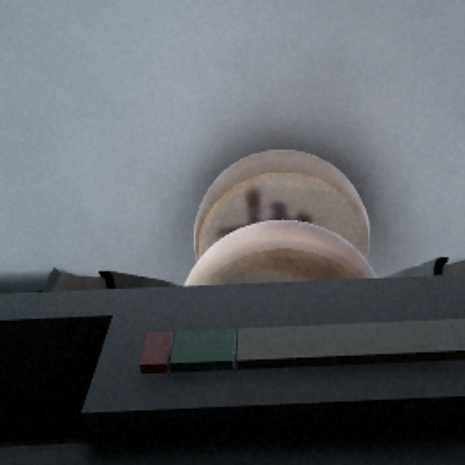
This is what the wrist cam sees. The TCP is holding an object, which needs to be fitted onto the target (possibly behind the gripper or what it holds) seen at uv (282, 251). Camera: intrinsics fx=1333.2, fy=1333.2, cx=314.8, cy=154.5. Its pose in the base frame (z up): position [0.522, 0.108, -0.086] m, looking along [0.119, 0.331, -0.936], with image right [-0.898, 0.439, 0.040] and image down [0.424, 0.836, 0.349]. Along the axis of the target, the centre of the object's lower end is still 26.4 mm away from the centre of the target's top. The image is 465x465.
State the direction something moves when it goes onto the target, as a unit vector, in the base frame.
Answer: [0.00, 0.00, -1.00]
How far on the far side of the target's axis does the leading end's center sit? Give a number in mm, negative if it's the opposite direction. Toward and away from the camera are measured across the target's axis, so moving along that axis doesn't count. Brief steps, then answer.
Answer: Leading end at (282, 309), target at (282, 251)
Gap along the axis ≈ 26.4 mm
Pushed straight on, it lands at (278, 227)
Its miss has a component of 24.0 px to the near side
Scale that way ≈ 6.17 px/mm
Offset = 24.0 / 6.17 = 3.9 mm
Final answer: -3.9
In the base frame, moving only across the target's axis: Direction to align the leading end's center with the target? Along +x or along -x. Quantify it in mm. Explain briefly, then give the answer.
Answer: Move right ≈ 0.4 mm, along [-0.91, 0.41, 0.00]
Move to the far side ≈ 3.9 mm, along [0.41, 0.91, 0.00]
x: 0.4 × -0.91 + 3.9 × 0.41 = 1.2 mm
Final answer: +x, 1.2 mm
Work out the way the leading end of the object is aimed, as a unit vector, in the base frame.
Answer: [0.01, 0.02, -1.00]
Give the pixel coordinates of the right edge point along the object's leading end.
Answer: (382, 305)
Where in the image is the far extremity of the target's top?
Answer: (285, 328)
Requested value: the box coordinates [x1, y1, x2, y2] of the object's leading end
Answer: [181, 216, 382, 398]
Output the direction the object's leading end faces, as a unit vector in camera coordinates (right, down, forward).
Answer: [-0.03, -0.33, 0.94]
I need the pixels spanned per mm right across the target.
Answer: 6.7
